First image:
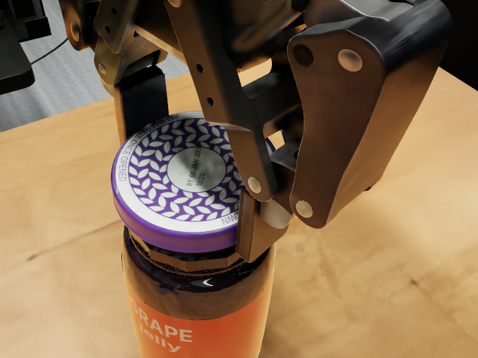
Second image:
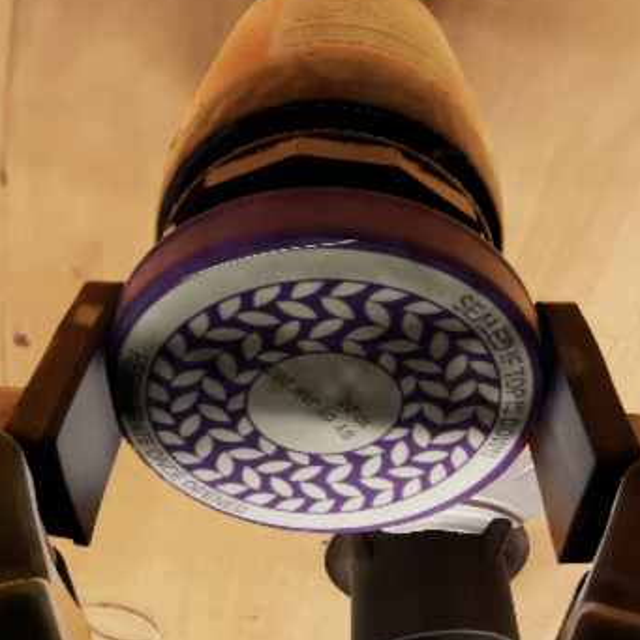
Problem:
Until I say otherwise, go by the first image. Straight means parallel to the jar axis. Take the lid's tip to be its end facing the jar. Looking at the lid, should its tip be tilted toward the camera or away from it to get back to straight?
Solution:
toward

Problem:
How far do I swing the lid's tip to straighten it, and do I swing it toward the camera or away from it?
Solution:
3°, toward the camera

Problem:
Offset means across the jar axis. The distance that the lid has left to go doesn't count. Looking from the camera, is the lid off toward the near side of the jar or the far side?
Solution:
Near side

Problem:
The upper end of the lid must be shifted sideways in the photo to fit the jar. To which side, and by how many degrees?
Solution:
Right, 2°

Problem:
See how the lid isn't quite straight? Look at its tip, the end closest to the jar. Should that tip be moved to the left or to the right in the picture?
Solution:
Left
